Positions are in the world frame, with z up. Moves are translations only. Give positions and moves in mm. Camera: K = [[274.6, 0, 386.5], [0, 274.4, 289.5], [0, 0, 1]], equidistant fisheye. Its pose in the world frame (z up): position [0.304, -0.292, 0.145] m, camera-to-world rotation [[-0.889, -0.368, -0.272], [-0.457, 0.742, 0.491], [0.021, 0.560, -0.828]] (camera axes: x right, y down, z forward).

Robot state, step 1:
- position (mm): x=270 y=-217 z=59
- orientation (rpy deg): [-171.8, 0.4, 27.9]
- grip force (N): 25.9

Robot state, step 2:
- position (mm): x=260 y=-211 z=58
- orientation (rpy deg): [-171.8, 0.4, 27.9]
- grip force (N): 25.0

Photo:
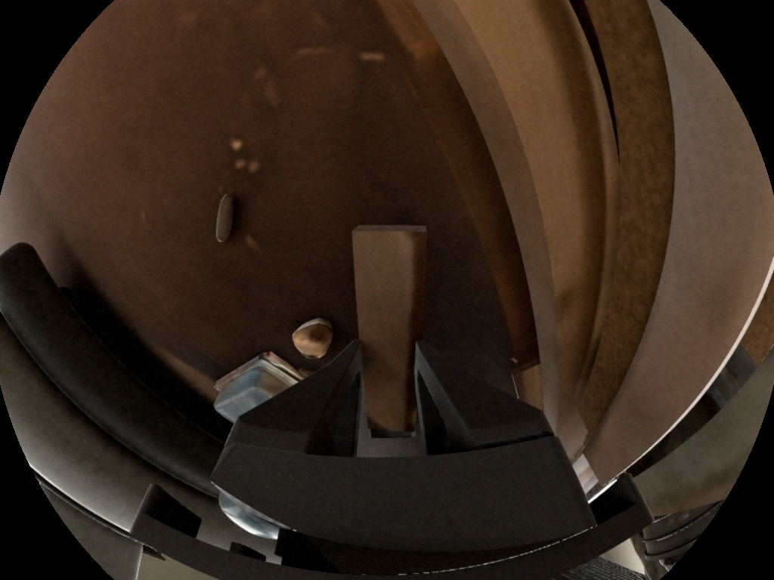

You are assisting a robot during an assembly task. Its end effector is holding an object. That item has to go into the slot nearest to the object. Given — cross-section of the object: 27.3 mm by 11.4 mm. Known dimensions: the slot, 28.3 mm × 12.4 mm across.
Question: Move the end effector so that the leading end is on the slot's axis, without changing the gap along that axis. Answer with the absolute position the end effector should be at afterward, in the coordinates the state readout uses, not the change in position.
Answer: x=260 y=-211 z=58
